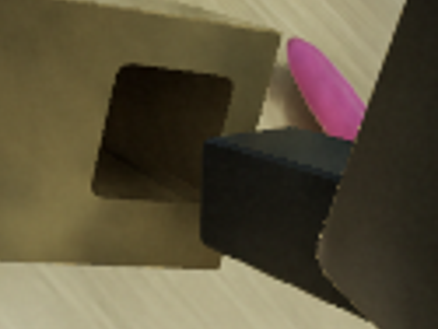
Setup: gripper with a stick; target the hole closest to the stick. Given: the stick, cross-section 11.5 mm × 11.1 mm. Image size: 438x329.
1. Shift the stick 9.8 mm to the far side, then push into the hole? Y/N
No. That move goes the wrong way. Swing the stick's back end 5° toward the bottom of the picture and 2° to the far side, pivoting on its leading end. Twist it 12° clockwise, as seen from its back end. Shift the stick 9.8 mm to the near side. Then slide it straight in.
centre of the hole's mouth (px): [162, 136]
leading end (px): [244, 184]
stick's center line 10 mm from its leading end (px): [306, 205]
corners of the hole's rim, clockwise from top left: [117, 61], [236, 77], [203, 205], [88, 197]
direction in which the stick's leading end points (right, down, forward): [-0.37, -0.33, 0.87]
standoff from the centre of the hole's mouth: 2.5 mm
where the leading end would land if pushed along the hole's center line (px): [230, 177]
